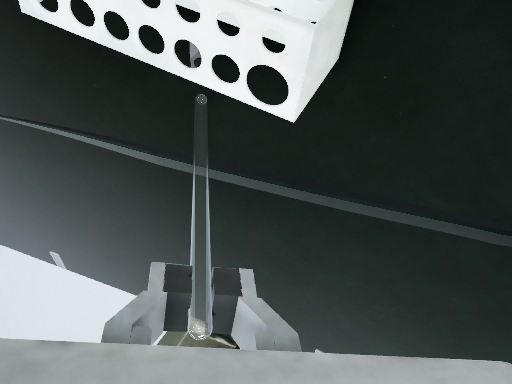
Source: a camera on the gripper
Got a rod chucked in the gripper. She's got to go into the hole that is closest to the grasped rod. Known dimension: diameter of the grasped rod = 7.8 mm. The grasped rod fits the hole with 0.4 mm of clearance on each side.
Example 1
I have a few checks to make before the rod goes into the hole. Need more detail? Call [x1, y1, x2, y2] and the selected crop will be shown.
[140, 30, 240, 130]
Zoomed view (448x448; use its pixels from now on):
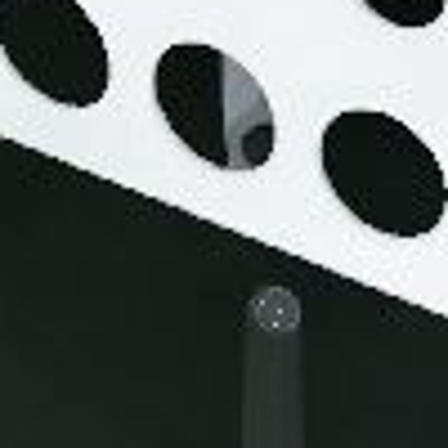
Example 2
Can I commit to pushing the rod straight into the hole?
Yes. It's lined up and straight, so guide it straight in.
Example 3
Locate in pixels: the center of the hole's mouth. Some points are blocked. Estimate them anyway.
(266, 147)
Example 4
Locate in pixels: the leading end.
(273, 305)
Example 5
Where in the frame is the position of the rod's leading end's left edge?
(248, 306)
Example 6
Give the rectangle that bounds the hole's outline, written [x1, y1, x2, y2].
[241, 123, 291, 171]
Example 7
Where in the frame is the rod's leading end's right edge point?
(297, 304)
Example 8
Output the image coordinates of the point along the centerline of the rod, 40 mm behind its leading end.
(272, 422)
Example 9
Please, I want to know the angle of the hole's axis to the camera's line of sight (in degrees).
17°
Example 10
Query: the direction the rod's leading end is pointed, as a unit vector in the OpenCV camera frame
[-0.09, -0.53, 0.84]
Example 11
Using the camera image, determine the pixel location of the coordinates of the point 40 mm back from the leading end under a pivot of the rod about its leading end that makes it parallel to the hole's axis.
(279, 417)
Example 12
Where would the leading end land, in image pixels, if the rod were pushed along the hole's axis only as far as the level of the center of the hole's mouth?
(263, 146)
